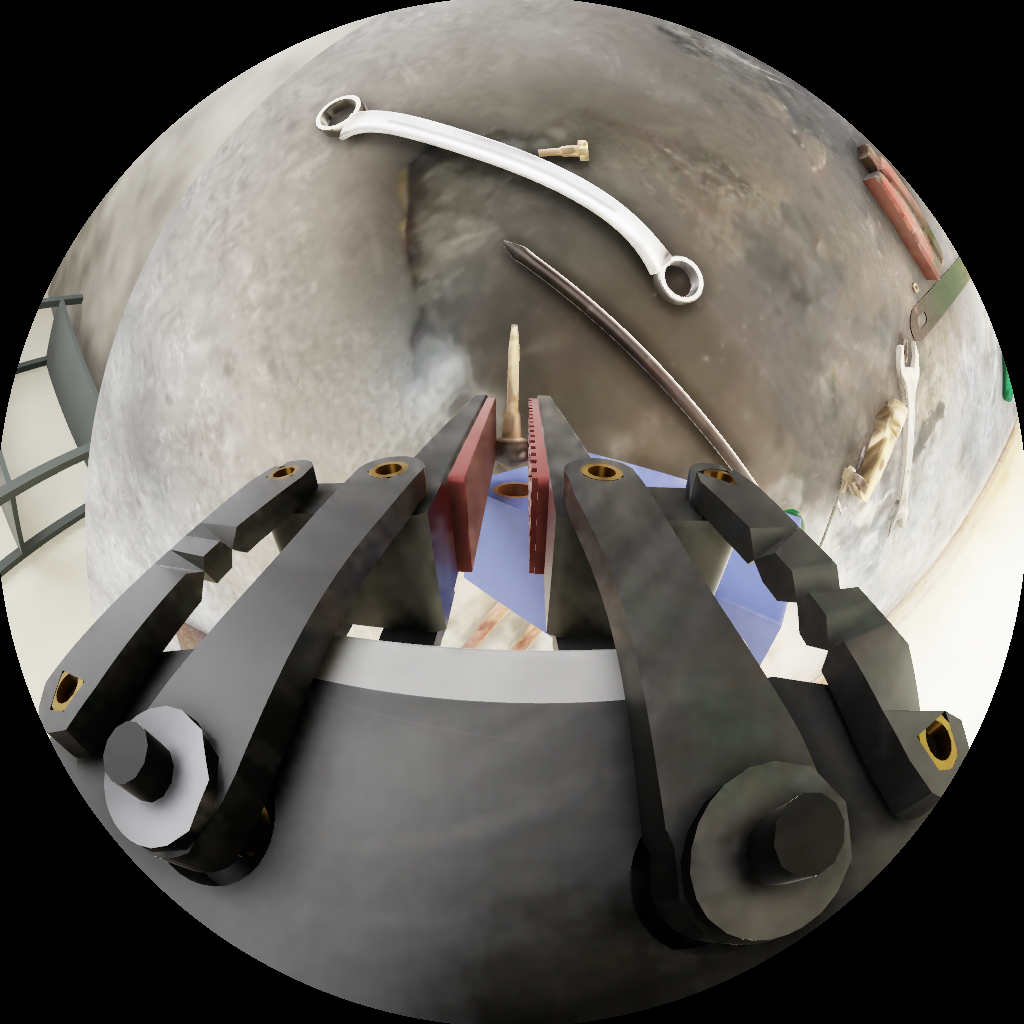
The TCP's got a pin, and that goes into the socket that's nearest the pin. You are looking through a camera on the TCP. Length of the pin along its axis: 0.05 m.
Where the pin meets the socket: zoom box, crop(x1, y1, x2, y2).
crop(430, 340, 620, 530)
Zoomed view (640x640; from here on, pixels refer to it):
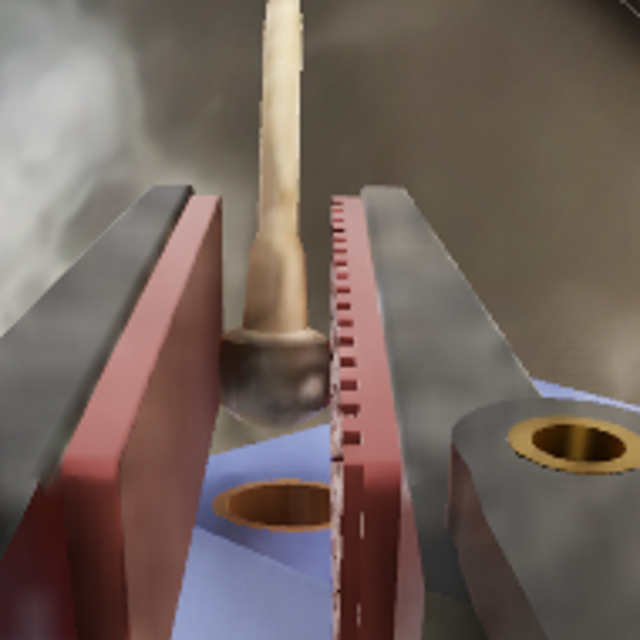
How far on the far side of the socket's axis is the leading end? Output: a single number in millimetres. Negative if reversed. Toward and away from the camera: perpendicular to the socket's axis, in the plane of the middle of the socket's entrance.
3
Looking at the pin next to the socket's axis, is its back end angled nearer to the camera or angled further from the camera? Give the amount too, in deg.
0°
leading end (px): [273, 419]
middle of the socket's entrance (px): [290, 504]
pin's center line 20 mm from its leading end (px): [277, 233]
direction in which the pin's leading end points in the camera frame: [-0.03, 0.92, 0.40]
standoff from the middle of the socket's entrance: 9 mm
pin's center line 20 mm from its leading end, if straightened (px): [275, 233]
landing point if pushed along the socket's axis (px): [271, 495]
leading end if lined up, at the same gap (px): [292, 427]
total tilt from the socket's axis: 1°
